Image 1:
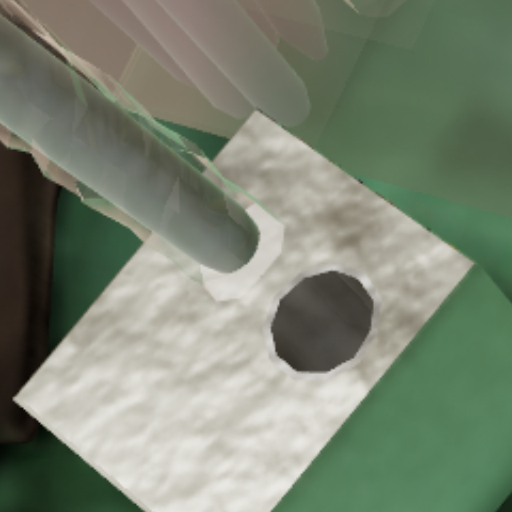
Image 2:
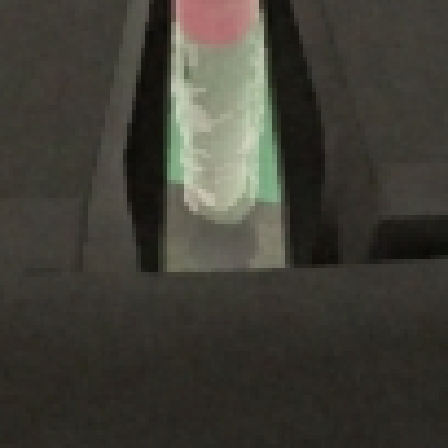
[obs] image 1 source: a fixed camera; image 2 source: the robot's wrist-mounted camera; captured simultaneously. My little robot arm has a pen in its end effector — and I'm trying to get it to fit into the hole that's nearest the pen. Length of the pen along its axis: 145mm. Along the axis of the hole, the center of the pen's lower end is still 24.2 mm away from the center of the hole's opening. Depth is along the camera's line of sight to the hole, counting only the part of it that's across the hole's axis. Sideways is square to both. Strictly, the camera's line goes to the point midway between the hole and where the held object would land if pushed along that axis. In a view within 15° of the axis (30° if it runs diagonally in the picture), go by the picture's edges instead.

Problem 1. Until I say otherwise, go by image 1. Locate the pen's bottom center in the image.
(241, 251)
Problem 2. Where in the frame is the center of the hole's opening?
(322, 321)
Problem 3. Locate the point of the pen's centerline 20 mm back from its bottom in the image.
(153, 185)
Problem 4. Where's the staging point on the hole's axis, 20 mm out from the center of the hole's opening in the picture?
(269, 268)
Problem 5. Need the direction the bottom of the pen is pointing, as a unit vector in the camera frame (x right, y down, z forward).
[0.57, 0.43, 0.70]
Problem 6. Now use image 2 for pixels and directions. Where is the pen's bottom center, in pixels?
(221, 191)
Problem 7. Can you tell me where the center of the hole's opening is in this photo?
(222, 242)
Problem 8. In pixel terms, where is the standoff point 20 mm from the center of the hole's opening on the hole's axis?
(222, 192)
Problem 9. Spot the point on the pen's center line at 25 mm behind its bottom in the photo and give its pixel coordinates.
(220, 147)
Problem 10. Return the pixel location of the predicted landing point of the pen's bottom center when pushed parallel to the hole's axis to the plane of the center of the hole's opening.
(222, 252)
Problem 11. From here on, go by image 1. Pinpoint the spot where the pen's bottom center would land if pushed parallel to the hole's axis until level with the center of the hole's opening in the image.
(306, 316)
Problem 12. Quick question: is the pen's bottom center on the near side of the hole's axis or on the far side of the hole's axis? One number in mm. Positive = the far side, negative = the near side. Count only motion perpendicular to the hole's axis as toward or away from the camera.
2.8
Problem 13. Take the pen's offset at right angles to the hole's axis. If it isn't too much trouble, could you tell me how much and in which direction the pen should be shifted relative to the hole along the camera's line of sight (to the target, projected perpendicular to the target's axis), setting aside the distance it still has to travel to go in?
2.8 mm toward the camera
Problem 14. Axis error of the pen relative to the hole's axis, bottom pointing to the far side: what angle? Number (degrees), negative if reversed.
-16
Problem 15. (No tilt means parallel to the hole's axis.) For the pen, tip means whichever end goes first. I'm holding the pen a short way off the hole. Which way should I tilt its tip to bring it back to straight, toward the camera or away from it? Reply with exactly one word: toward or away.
away
